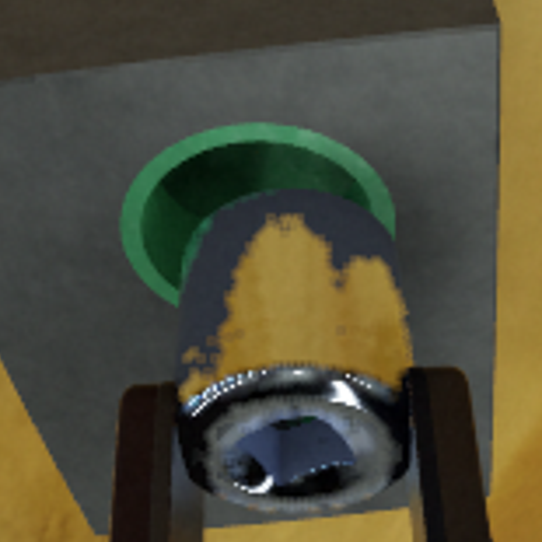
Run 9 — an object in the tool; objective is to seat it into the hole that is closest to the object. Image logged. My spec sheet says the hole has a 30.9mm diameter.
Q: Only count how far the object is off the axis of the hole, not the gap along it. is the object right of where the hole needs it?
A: yes

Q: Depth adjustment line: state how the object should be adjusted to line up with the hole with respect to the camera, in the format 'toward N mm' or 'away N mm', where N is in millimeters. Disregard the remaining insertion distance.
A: away 1.5 mm
